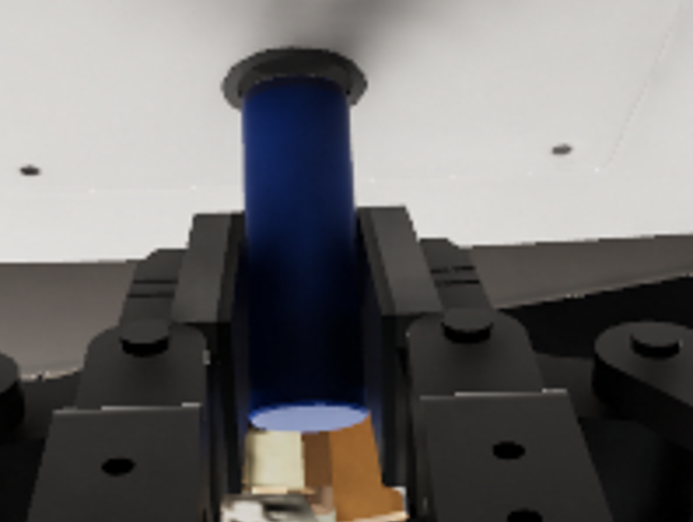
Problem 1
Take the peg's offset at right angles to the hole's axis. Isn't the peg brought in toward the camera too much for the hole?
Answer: No
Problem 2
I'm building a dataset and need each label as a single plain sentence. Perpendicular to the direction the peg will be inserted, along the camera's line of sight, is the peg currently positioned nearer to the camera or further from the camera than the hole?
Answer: It is positioned further from the camera.
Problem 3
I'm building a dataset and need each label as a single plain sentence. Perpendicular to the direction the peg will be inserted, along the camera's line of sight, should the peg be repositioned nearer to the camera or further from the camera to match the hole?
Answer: It should be repositioned nearer to the camera.
